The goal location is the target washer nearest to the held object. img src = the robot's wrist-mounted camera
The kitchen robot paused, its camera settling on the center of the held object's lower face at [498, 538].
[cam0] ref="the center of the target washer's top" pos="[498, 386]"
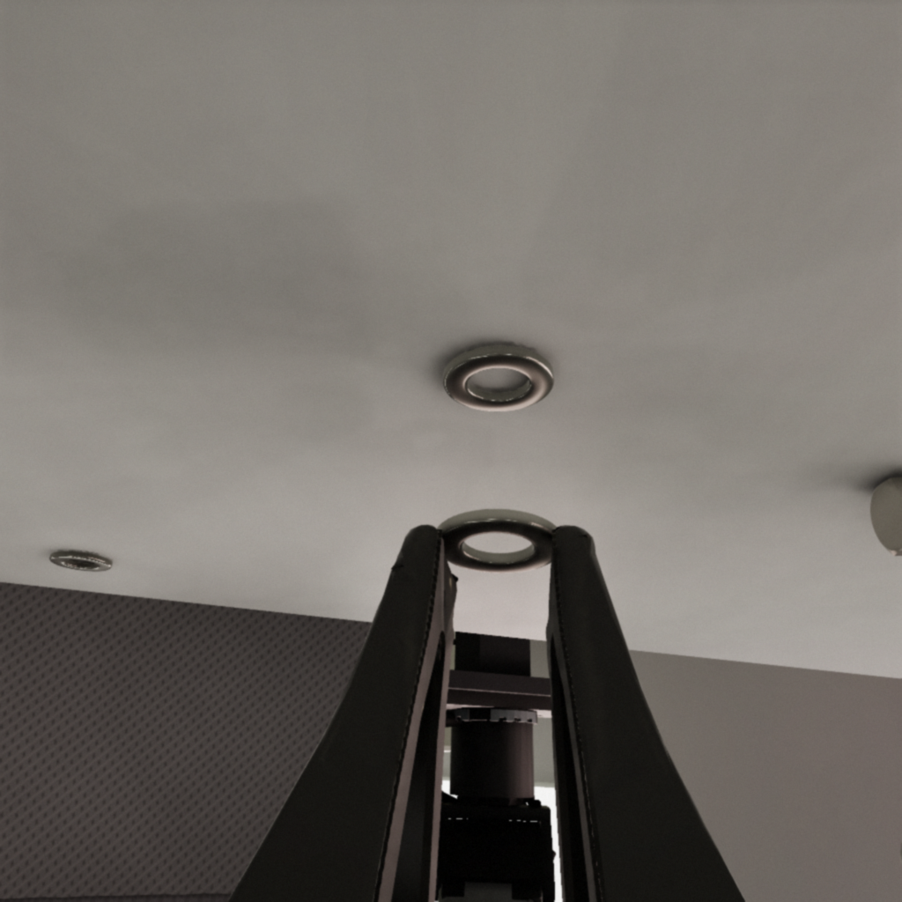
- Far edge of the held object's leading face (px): [498, 563]
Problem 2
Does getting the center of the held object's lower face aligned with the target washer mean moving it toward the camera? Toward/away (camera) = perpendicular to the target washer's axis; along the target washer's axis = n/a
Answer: No
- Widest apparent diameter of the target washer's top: 112 px
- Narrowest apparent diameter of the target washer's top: 58 px
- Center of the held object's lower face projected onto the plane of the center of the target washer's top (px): [496, 378]
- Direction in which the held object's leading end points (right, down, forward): [0.05, -0.84, 0.54]
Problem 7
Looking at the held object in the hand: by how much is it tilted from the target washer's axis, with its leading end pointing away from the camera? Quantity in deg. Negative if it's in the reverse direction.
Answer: 7.3
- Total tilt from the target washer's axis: 7.5°
